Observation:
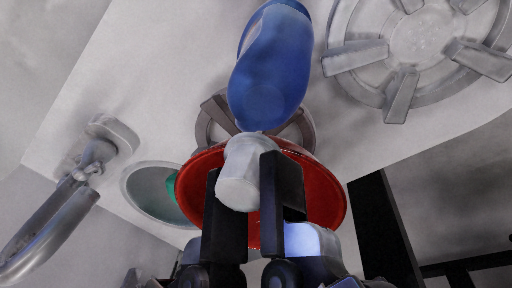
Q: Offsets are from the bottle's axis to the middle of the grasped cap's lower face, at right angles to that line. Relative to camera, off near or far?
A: Far
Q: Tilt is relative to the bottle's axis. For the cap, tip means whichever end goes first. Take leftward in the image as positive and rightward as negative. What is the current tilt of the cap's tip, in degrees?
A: -8°
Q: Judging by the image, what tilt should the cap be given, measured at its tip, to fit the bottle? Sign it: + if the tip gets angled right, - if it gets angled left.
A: -8°
